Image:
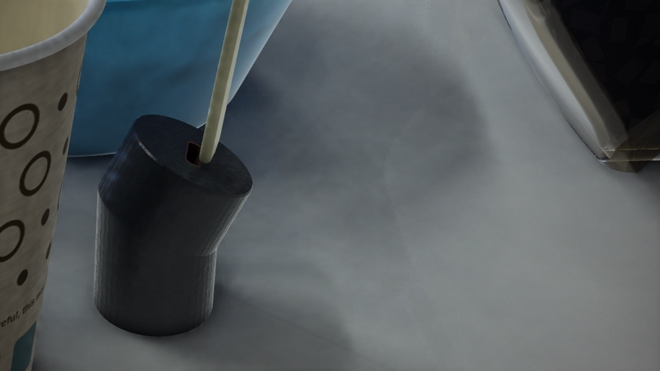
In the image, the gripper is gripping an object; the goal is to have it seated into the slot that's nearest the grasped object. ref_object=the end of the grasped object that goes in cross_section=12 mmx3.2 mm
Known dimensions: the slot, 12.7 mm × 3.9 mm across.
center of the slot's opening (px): (194, 154)
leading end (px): (207, 155)
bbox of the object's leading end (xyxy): [199, 142, 216, 167]
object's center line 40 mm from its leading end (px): (231, 39)
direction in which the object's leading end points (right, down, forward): [-0.19, 0.72, 0.67]
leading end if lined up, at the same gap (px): (197, 149)
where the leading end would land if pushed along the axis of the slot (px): (204, 160)
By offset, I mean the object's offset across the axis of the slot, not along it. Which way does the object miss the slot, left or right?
right
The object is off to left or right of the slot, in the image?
Right
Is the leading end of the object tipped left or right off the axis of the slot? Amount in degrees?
right, 14 degrees
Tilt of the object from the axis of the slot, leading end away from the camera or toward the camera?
away
